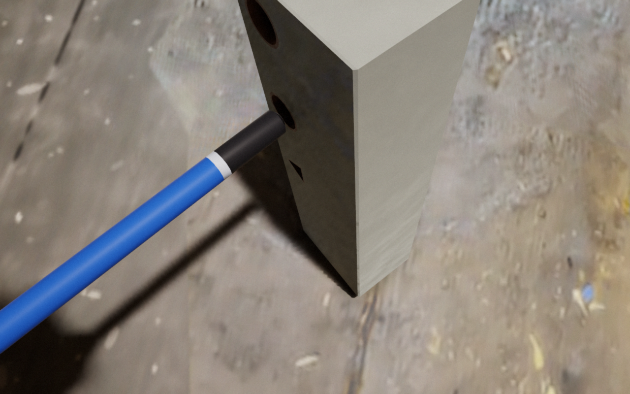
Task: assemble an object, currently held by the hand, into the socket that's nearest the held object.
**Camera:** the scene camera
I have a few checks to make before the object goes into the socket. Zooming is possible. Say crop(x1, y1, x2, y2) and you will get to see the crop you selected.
crop(190, 90, 330, 230)
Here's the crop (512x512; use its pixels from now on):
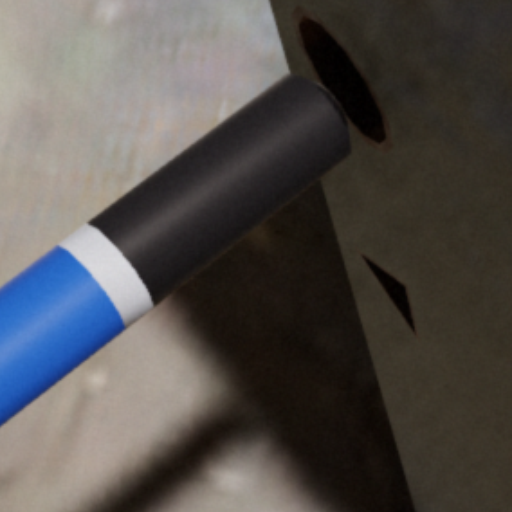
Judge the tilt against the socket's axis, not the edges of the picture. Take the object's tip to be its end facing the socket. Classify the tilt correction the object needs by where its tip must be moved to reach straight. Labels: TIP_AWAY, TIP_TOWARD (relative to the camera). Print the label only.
TIP_TOWARD
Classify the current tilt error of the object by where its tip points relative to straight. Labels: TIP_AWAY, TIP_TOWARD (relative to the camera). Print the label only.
TIP_AWAY
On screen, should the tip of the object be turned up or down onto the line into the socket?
down
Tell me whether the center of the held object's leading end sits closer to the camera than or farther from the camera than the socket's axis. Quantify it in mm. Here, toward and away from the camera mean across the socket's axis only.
Closer, 4.5 mm
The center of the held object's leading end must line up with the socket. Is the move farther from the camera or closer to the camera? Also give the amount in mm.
Farther, 4.5 mm
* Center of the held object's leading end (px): (332, 104)
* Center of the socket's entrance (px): (342, 80)
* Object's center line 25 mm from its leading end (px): (61, 310)
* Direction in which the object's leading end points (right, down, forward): [0.72, -0.62, 0.31]
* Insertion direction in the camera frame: [0.80, -0.57, 0.20]
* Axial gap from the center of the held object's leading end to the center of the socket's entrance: 2.8 mm
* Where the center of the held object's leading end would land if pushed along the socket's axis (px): (362, 84)
